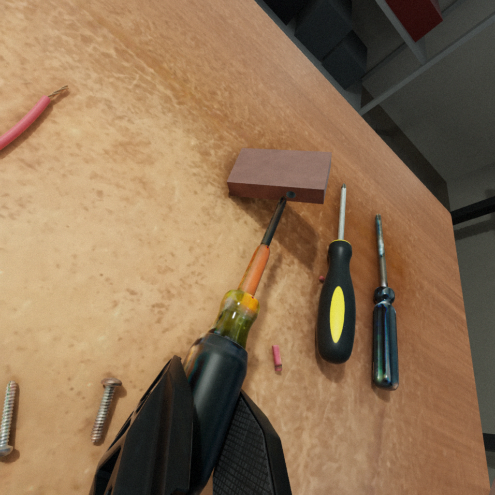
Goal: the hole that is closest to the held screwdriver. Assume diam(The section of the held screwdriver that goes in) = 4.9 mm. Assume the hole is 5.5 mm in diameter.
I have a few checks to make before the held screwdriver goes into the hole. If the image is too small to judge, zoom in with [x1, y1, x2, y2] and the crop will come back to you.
[240, 140, 340, 240]
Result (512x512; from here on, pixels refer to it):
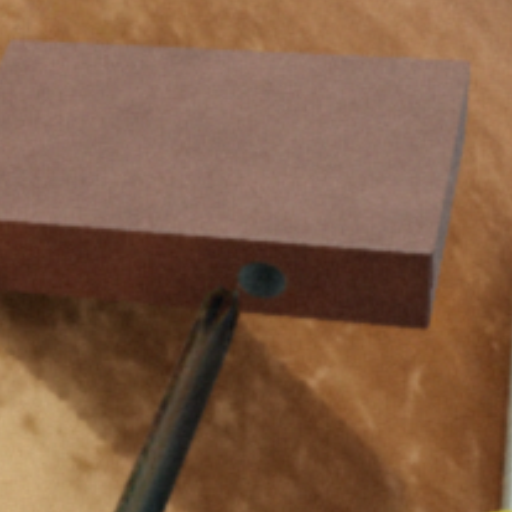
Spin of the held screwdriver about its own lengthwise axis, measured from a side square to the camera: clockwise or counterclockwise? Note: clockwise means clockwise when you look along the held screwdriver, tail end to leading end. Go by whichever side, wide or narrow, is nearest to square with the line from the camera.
Counterclockwise
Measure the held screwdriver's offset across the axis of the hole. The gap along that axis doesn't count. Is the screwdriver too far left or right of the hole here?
left
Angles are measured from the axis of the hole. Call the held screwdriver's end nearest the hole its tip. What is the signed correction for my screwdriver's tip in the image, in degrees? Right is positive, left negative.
-4.9°
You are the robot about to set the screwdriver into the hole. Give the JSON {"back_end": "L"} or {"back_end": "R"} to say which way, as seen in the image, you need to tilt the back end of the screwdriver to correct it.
{"back_end": "R"}
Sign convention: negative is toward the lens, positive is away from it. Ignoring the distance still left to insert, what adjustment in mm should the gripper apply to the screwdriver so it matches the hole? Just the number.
3.0
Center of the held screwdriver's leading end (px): (228, 294)
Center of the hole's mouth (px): (261, 280)
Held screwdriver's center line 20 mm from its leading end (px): (174, 422)
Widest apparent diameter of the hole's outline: 47 px
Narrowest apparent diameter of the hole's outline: 33 px
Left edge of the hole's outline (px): (239, 274)
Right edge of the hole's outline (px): (284, 286)
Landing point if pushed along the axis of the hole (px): (239, 255)
